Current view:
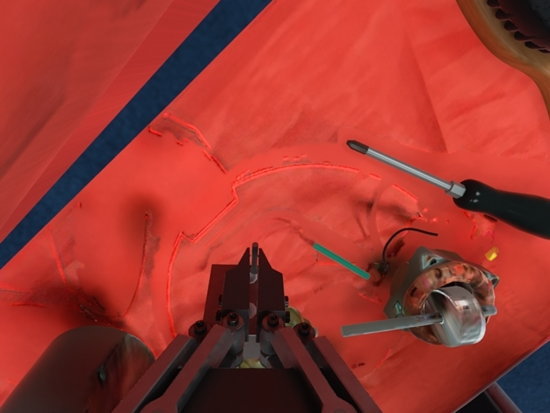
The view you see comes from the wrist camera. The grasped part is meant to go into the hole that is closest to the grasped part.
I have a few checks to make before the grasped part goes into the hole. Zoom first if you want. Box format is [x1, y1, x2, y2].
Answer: [200, 200, 300, 300]
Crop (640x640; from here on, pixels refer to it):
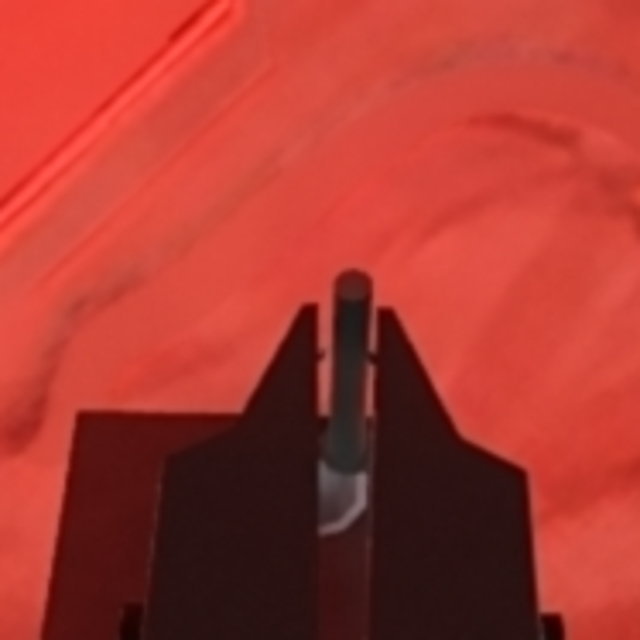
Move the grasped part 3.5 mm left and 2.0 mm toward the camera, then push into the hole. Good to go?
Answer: Yes. It's already straight, so go ahead.
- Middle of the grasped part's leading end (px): (345, 460)
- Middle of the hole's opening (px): (312, 489)
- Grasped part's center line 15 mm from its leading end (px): (349, 372)
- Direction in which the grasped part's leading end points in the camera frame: [-0.07, 0.73, 0.68]
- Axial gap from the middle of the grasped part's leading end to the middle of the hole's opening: 2.3 mm
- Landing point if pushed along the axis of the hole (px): (345, 473)
